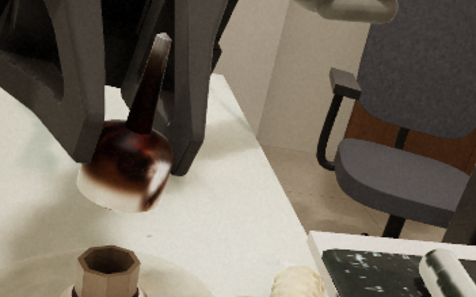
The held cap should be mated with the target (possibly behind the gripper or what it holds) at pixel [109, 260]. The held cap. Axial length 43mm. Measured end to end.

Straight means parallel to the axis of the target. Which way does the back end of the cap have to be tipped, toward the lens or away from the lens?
Away from the lens
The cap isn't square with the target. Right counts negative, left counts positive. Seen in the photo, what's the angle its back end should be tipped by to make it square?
7°
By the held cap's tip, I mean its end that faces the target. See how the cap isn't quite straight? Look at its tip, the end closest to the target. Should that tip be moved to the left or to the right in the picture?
Right
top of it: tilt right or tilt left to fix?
left
